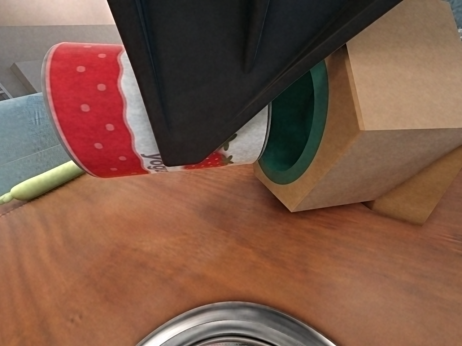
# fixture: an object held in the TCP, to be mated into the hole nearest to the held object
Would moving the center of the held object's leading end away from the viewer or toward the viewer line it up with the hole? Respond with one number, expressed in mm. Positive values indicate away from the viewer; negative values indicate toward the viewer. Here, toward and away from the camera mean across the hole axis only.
-4

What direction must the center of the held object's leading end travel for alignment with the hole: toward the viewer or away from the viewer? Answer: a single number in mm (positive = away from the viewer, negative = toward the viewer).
-4

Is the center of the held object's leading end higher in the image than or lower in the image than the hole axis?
Higher

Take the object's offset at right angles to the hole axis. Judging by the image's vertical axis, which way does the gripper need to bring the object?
Down

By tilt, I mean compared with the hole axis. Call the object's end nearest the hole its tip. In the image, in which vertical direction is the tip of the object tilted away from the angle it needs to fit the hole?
Up

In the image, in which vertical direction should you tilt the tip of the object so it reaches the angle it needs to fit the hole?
Down

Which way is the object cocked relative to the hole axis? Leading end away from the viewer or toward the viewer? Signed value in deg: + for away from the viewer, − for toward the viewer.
-1
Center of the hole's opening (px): [275, 117]
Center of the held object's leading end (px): [249, 112]
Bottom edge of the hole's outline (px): [271, 169]
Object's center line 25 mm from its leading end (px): [192, 114]
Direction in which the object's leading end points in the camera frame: [0.97, -0.11, 0.21]
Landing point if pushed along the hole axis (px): [271, 112]
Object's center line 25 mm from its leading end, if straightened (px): [192, 112]
